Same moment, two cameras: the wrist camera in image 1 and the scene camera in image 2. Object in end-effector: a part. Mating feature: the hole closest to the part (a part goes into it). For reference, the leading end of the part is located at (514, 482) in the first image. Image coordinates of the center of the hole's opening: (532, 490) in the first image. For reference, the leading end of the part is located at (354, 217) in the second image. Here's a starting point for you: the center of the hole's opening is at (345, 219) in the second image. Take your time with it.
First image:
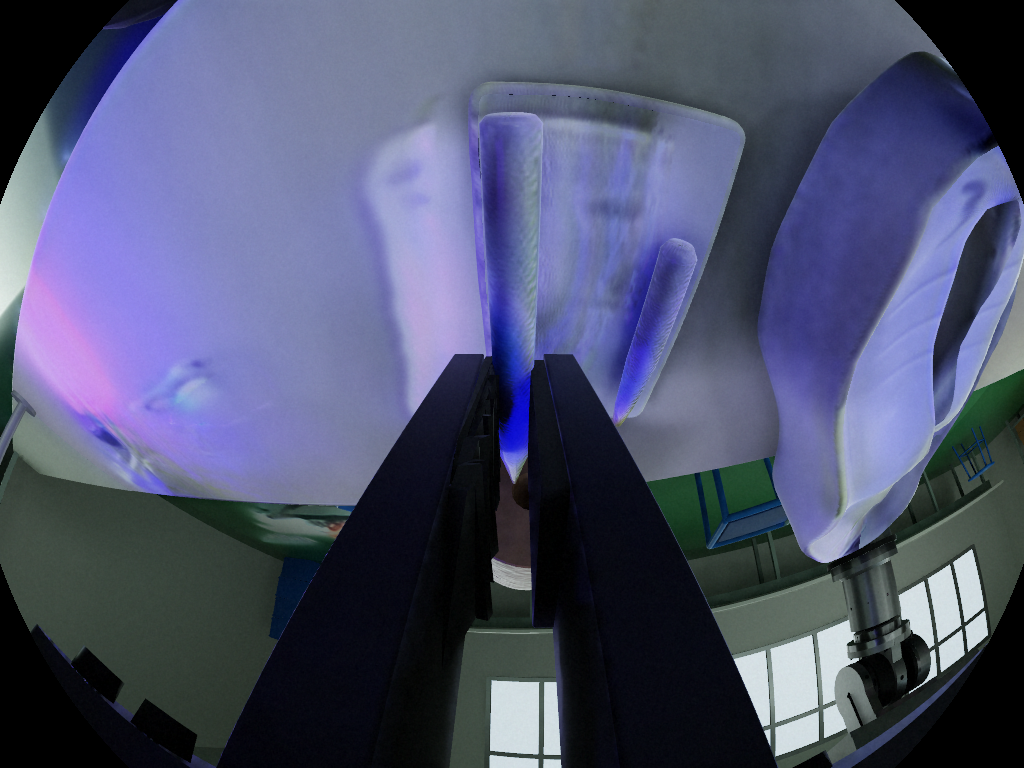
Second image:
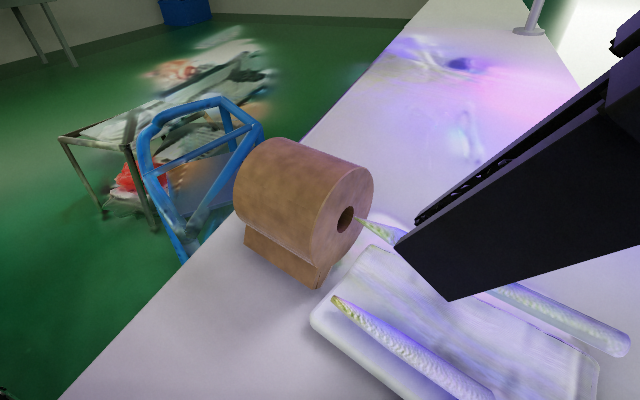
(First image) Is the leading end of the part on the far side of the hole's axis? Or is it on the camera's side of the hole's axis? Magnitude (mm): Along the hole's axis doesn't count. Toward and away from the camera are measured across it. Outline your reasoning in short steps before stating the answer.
The first image: leading end at (514, 482), hole at (532, 490)
The second image: leading end at (354, 217), hole at (345, 219)
Let g be the gap along the axis, d the offset away from the first image's camera, and s the offset to the right in the first image
s ≈ -6.0 mm
In the first image it looks 1.9 mm out along the axis: 0.4 g + 0.92 d + 0.06 s = 1.9
In the second image it looks 3.2 mm out along the axis: 0.91 g + 0.28 d - 0.29 s = 3.2
Solving: g = 1.0 mm, d = 2.0 mm
So: far side, 2.0 mm

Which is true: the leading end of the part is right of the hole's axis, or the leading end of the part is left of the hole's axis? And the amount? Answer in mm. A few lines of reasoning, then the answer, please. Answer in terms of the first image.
Leading end at (514, 482), hole at (532, 490)
Gap along the axis ≈ 1.0 mm
Pushed straight in, it lands at (514, 483)
Its miss has a component of 19.2 px left
Scale that way ≈ 3.19 px/mm
Offset = 19.2 / 3.19 = 6.0 mm
So: left, 6.0 mm

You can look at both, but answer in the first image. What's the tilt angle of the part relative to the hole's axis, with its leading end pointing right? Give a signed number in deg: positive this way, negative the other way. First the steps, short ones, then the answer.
Leading end at (514, 482)
50 mm back along its center line: (513, 374)
If it were straight, that would be at (517, 378)
The difference has a component of 4.3 px left
At about 4.92 px/mm, that's 4.3 / 4.92 = 0.9 mm
Its tail end leans asin(0.9 / 50) = 1° that way, so its leading end points right
So: 1

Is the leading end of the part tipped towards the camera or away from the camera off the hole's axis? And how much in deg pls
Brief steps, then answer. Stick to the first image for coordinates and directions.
Leading end at (514, 482)
50 mm back along its center line: (513, 374)
If it were straight, that would be at (517, 378)
The difference has a component of 3.9 px away from the camera
At about 3.75 px/mm, that's 3.9 / 3.75 = 1.0 mm
Its tail end leans asin(1.0 / 50) = 1° that way, so its leading end points towards the camera
So: towards, 1 degree
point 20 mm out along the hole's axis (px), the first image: (537, 461)
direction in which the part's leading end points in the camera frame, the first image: [0.01, 0.65, 0.76]
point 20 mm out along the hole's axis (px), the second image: (385, 239)
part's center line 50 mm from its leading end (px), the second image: (463, 270)
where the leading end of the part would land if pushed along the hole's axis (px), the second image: (352, 216)
